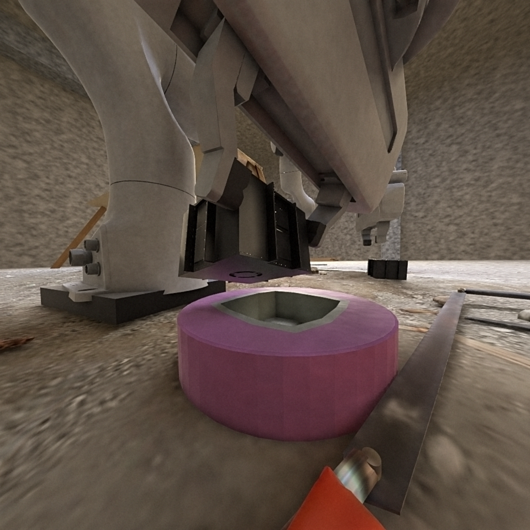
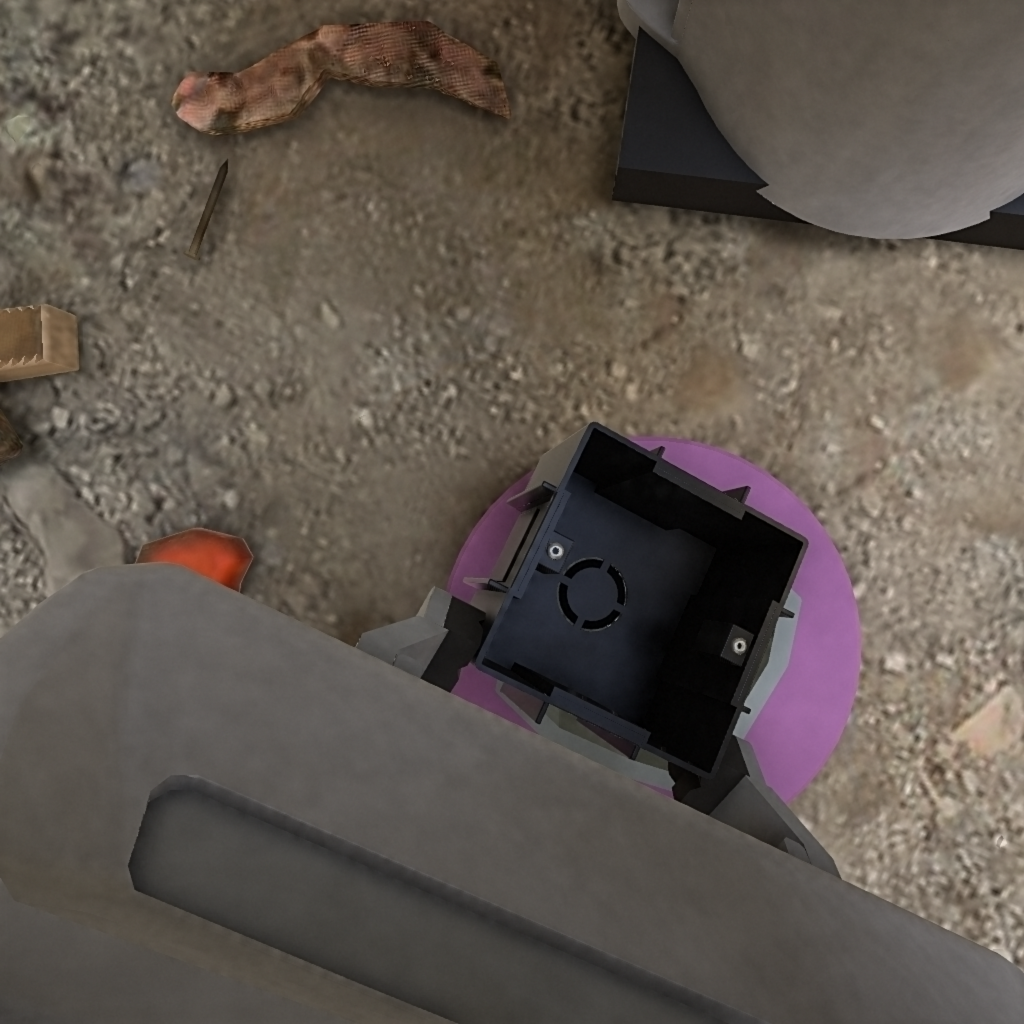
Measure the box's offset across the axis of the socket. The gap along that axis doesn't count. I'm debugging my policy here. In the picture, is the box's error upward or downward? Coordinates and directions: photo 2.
Upward
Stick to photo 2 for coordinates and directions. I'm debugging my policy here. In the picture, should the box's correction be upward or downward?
Downward
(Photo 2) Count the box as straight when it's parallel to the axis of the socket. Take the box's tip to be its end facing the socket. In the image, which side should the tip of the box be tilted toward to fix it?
Right
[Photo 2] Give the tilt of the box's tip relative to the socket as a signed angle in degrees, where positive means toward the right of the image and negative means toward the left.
-15°
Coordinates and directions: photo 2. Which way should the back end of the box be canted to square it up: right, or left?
It should be canted left.
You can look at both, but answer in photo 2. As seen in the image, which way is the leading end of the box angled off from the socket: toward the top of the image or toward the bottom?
bottom
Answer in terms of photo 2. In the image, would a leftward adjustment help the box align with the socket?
No
